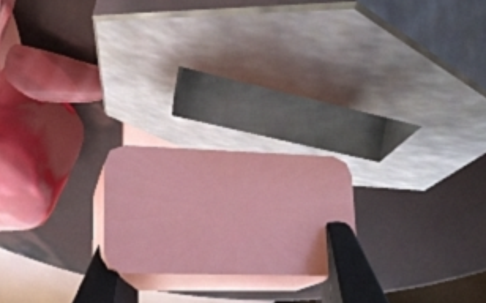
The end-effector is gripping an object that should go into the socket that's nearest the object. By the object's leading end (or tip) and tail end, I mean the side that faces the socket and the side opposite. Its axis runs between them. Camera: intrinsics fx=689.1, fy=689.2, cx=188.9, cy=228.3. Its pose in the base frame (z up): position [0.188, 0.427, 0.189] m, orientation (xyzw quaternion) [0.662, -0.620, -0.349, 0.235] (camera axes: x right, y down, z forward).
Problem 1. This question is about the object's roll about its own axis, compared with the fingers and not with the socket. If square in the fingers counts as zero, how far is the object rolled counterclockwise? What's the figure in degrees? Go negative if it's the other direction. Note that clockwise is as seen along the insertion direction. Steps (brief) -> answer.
Across its leading end, its midline runs from [101, 164] to [322, 174]
Square in the fingers, that would run from [103, 174] to [330, 165]
So it's rolled about 17° clockwise
=> -17
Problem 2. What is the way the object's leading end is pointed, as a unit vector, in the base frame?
[0.49, 0.16, -0.86]
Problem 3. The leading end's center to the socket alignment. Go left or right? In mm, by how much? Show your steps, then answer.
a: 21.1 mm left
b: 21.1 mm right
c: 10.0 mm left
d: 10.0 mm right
Leading end at [215, 169], socket at [286, 119]
Gap along the axis ≈ 12.1 mm
Pushed straight in, it lands at [230, 103]
Its miss has a component of 58.4 px left
Scale that way ≈ 5.85 px/mm
Offset = 58.4 / 5.85 = 10.0 mm
=> d
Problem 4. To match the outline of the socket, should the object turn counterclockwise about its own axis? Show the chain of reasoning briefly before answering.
Across its leading end, its midline runs from [101, 164] to [322, 174]
Matched to the socket, that would run from [101, 169] to [327, 170]
So it's rolled about 8° clockwise
=> Yes
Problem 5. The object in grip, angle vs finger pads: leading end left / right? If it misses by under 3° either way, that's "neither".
neither
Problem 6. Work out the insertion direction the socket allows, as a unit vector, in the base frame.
[0.47, -0.07, -0.88]
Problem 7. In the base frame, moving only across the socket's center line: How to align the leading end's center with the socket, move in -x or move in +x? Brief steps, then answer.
Move right ≈ 10.0 mm, along [-0.10, -0.99, 0.03]
Move away from the camera ≈ 2.3 mm, along [-0.88, 0.08, -0.47]
x: 10.0 × -0.1 + 2.3 × -0.88 = -3.0 mm
=> -x
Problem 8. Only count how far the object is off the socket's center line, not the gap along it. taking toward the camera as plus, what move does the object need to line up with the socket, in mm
-2.3 mm
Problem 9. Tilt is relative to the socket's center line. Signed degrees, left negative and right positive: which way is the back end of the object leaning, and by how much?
+14°
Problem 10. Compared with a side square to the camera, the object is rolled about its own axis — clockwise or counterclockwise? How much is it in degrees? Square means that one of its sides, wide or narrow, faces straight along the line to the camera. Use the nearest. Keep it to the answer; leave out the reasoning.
15° clockwise
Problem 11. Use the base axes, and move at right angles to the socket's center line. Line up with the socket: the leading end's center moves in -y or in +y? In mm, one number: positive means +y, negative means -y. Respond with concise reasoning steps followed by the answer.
Move right ≈ 10.0 mm, along [-0.10, -0.99, 0.03]
Move away from the camera ≈ 2.3 mm, along [-0.88, 0.08, -0.47]
y: 10.0 × -0.99 + 2.3 × 0.08 = -9.7 mm
=> -9.7
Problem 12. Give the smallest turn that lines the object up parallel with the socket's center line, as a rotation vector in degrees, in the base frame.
[-12, 2, -7]
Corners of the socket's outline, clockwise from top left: [177, 66], [423, 125], [376, 164], [171, 115]
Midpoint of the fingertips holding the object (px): [226, 244]
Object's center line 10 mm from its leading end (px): [217, 228]
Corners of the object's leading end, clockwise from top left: [107, 144], [348, 156], [300, 190], [96, 182]
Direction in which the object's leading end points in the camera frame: [-0.02, -0.98, 0.20]
